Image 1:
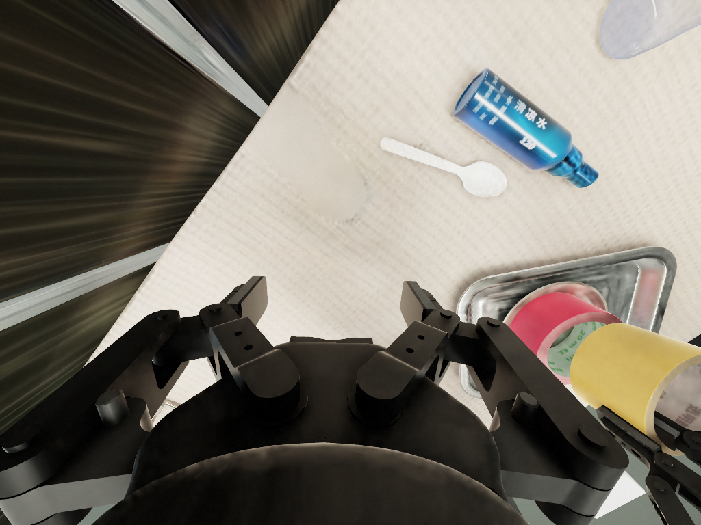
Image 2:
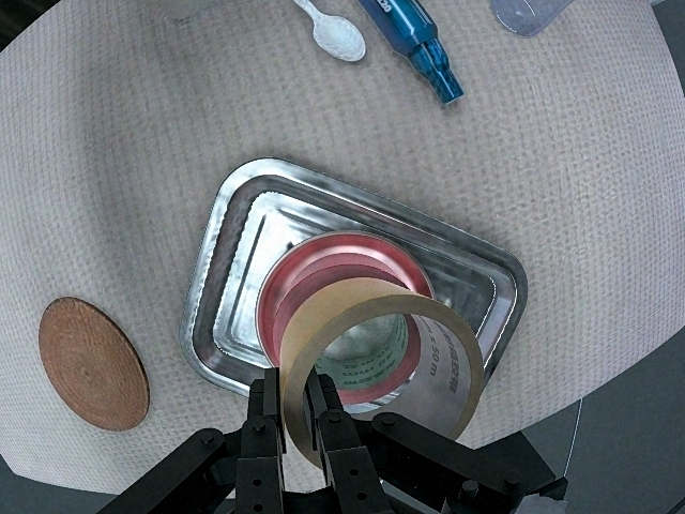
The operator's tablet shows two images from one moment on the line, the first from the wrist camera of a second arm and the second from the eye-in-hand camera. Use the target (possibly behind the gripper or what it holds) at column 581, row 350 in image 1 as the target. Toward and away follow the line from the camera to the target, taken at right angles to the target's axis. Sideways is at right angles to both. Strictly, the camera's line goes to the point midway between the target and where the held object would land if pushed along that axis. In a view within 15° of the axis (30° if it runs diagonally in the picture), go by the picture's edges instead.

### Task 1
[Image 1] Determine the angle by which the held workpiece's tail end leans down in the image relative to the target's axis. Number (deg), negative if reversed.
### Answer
-11

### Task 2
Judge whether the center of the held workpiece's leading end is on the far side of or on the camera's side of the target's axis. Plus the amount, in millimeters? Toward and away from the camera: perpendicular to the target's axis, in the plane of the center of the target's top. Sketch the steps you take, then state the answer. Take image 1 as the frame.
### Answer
Image 1: leading end at (609, 364), target at (581, 350)
Image 2: leading end at (360, 356), target at (350, 341)
Let g be the gap along the axis, d the offset away from image 1's camera, and s the offset downward in image 1
s ≈ -4.5 mm
In image 1 it looks 21.7 mm out along the axis: 0.84 g + 0.54 d = 21.7
In image 2 it looks 9.4 mm out along the axis: 0.41 g + 0.87 d + 0.27 s = 9.4
Solving: g = 25.8 mm, d = 0.0 mm
Answer: 0.0 mm

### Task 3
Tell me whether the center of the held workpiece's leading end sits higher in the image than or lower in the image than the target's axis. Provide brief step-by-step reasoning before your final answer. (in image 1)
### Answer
Leading end at (609, 364), target at (581, 350)
Gap along the axis ≈ 25.7 mm
Pushed straight on, it lands at (584, 347)
Its miss has a component of 4.2 px up in the image
Scale that way ≈ 0.94 px/mm
Offset = 4.2 / 0.94 = 4.5 mm
Answer: higher

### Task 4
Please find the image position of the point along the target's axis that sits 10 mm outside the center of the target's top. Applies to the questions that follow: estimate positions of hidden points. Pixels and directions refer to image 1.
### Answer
(589, 356)

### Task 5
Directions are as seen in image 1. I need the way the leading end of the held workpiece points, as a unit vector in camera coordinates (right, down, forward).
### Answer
[-0.12, -0.15, 0.98]

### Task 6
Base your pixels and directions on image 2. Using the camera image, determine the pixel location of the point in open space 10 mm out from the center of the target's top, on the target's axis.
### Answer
(351, 347)

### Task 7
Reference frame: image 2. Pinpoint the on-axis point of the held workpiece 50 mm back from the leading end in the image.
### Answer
(388, 393)

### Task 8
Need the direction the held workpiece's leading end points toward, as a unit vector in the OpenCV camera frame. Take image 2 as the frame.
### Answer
[-0.19, -0.06, 0.98]

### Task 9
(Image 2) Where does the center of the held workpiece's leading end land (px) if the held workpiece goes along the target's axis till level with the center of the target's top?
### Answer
(356, 338)
